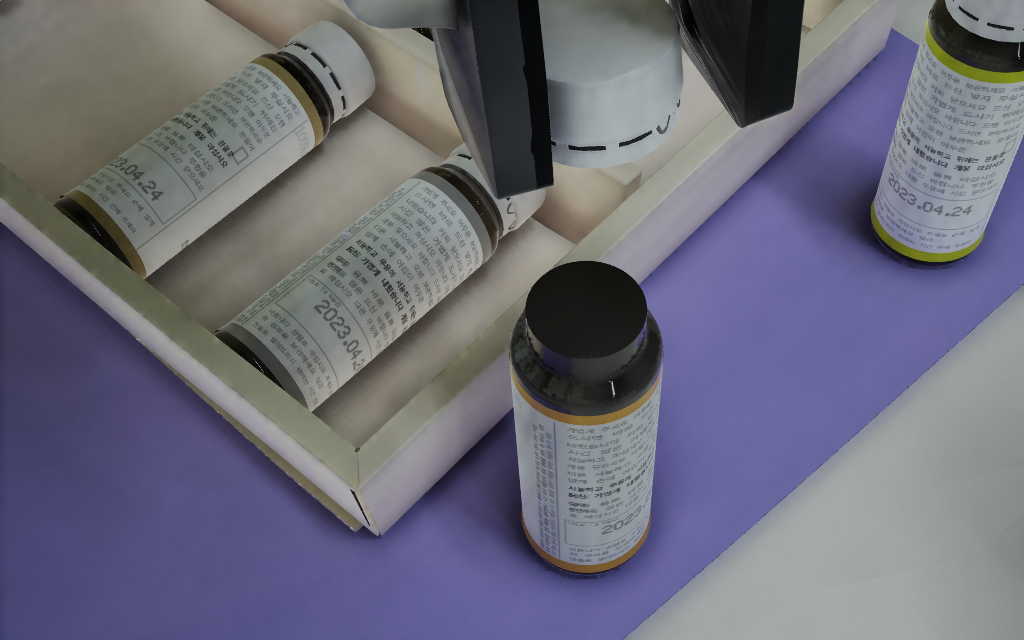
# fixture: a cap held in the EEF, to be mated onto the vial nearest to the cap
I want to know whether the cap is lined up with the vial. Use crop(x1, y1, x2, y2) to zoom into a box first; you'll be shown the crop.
crop(370, 0, 900, 530)
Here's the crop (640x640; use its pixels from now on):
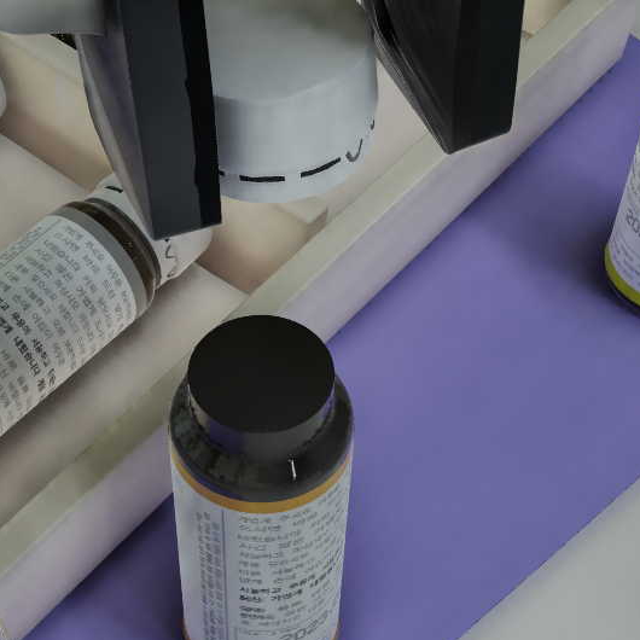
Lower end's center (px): [275, 139]
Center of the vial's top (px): [260, 372]
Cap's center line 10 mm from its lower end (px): [268, 62]
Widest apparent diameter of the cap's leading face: 194 px
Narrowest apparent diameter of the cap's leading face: 123 px
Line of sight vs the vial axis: 36°
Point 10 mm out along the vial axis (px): [261, 322]
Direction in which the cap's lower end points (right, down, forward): [0.11, 0.66, 0.74]
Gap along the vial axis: 35.7 mm
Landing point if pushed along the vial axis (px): [271, 340]
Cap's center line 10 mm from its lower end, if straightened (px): [276, 69]

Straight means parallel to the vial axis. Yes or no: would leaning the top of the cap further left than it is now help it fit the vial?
no

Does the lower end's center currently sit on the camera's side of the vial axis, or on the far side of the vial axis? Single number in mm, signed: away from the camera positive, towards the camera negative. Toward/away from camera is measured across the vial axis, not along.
4.9

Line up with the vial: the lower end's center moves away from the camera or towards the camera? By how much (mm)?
4.9 mm towards

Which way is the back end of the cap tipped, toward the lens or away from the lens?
Away from the lens

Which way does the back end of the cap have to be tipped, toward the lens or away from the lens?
Toward the lens
